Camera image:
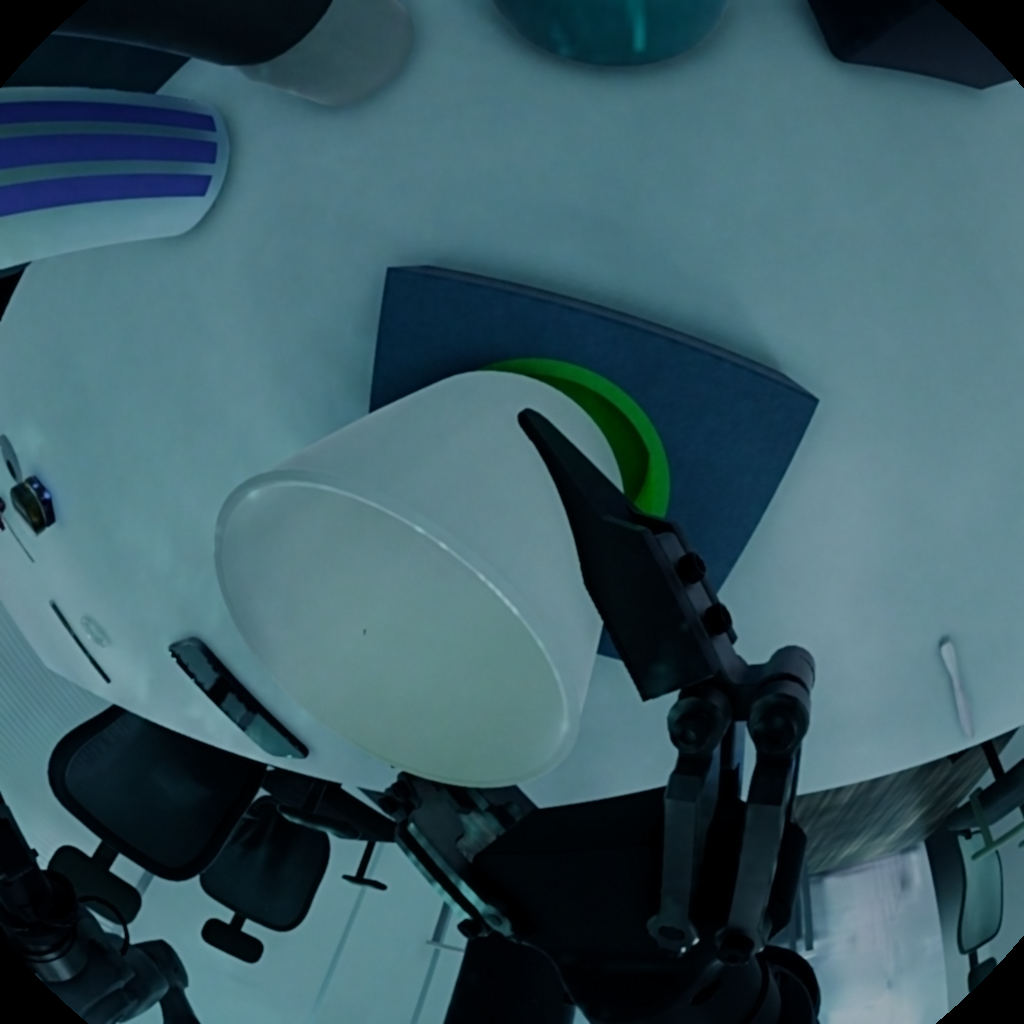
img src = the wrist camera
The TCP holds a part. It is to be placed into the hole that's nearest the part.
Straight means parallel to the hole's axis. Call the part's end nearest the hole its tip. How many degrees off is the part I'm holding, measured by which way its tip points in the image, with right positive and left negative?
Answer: 6.6°

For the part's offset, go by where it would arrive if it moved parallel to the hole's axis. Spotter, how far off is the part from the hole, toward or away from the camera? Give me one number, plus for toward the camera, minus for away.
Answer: +2.4 mm

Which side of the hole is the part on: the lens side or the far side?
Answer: the lens side

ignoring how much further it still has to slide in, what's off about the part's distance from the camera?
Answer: it's too close

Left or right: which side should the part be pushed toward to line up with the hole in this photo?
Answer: right

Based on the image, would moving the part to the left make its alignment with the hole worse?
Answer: Yes
